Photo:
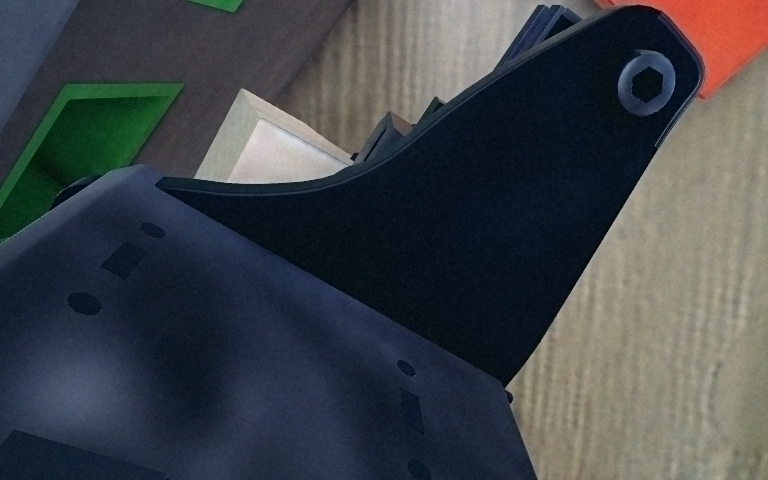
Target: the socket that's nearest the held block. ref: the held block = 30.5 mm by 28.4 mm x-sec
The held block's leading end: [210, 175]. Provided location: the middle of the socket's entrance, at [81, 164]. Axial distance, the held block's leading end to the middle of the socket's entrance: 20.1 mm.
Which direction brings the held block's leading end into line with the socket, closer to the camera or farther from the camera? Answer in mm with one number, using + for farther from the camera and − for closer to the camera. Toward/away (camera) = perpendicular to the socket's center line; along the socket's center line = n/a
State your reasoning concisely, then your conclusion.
Leading end at [210, 175], socket at [81, 164]
Gap along the axis ≈ 20.1 mm
Pushed straight in, it lands at [124, 100]
Its miss has a component of 16.0 px closer to the camera
Scale that way ≈ 2.36 px/mm
Offset = 16.0 / 2.36 = 6.8 mm
So: +6.8
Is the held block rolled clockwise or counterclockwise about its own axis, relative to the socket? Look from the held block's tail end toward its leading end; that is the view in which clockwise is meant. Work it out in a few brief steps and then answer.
Across its leading end, its midline runs from [172, 247] to [250, 99]
Matched to the socket, that would run from [172, 241] to [251, 102]
So it's rolled about 9° clockwise
So: clockwise
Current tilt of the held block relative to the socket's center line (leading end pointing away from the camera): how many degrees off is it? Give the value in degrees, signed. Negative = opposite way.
-24
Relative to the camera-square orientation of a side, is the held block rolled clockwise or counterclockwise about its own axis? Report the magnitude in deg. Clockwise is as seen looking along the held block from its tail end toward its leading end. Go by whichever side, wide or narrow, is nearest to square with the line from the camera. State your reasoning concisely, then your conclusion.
Across its leading end, its midline runs from [172, 247] to [250, 99]
Square to the camera, that would run from [173, 252] to [246, 98]
So it's rolled about 13° counterclockwise
So: counterclockwise, 13°
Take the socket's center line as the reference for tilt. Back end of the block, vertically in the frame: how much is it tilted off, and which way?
18°, up
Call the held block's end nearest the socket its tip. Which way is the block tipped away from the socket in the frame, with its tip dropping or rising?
dropping
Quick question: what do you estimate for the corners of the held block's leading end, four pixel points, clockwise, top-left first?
[240, 87], [262, 114], [173, 280], [171, 220]
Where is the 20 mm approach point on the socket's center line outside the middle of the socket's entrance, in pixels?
[164, 236]
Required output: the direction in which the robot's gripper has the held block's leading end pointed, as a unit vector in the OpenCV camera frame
[-0.80, -0.39, -0.46]
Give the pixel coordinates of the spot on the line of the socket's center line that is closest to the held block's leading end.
[164, 236]
